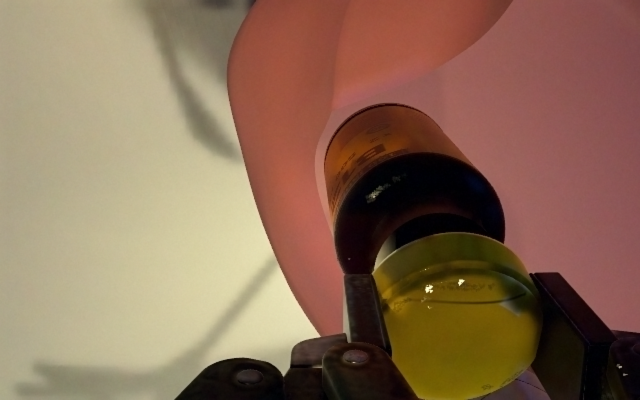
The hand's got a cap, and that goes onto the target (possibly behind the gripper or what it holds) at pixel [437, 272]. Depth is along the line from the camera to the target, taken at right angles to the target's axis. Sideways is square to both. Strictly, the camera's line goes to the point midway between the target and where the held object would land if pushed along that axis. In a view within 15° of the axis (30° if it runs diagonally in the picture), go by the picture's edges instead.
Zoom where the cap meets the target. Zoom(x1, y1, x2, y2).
zoom(290, 90, 600, 400)
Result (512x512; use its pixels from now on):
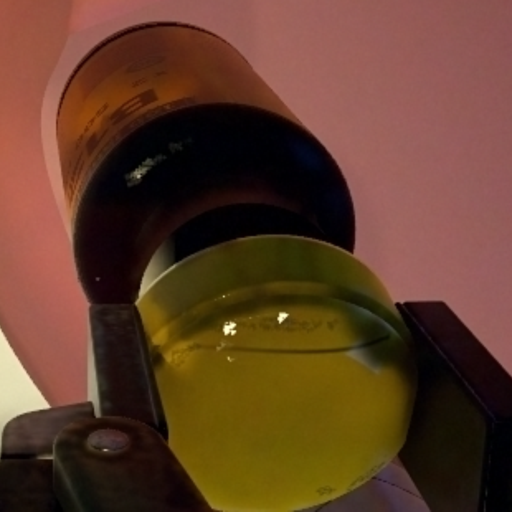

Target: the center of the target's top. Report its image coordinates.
(243, 301)

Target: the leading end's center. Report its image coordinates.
(257, 346)

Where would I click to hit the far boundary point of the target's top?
(281, 387)

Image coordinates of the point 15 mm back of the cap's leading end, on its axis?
(278, 421)

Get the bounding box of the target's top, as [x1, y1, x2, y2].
[138, 203, 346, 395]

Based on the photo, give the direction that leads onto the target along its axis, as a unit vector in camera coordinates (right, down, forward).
[-0.03, -0.31, 0.95]

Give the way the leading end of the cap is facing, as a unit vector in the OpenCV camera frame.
[-0.04, -0.55, 0.83]

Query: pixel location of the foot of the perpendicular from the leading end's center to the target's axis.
(255, 328)

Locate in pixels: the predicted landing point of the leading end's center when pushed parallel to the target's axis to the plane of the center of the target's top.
(245, 319)

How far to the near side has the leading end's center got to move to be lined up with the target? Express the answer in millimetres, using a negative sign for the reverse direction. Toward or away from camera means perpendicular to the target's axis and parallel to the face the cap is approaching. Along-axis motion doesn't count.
+2.9

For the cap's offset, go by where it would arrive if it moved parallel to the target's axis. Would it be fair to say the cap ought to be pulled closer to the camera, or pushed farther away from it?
pulled

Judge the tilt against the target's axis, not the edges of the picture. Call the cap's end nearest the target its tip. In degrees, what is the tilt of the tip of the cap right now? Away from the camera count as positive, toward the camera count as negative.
-14°

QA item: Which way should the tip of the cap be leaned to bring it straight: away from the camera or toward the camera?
The tip should be leaned 14° away from the camera.
